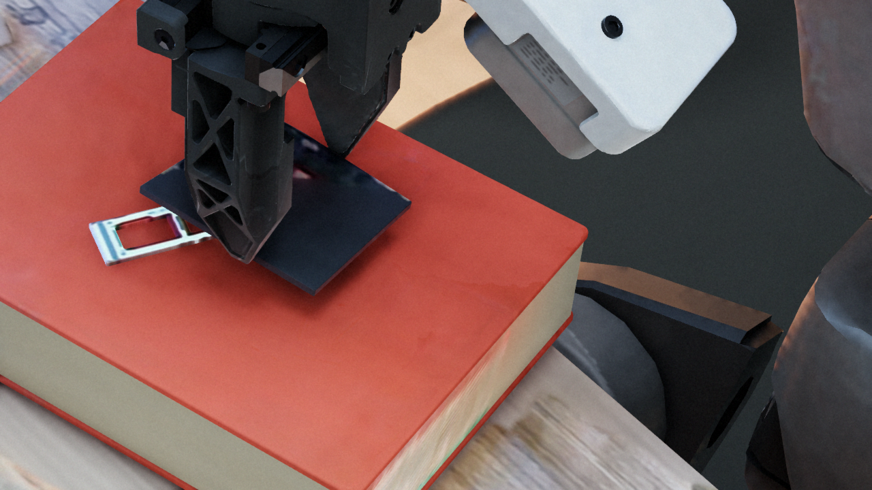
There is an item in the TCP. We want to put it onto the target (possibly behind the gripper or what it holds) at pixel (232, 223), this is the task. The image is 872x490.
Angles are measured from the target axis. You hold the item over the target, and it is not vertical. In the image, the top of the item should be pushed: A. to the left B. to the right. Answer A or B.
A

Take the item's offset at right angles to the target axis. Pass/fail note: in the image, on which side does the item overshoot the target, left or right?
Right

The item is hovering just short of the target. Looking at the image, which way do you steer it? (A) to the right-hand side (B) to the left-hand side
B

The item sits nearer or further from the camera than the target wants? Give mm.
Nearer, 4.4 mm.

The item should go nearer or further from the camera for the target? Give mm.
Further, 4.4 mm.

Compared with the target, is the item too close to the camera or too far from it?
Too close

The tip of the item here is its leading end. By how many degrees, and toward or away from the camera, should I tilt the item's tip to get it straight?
4 degrees, toward the camera.

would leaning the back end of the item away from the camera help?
yes
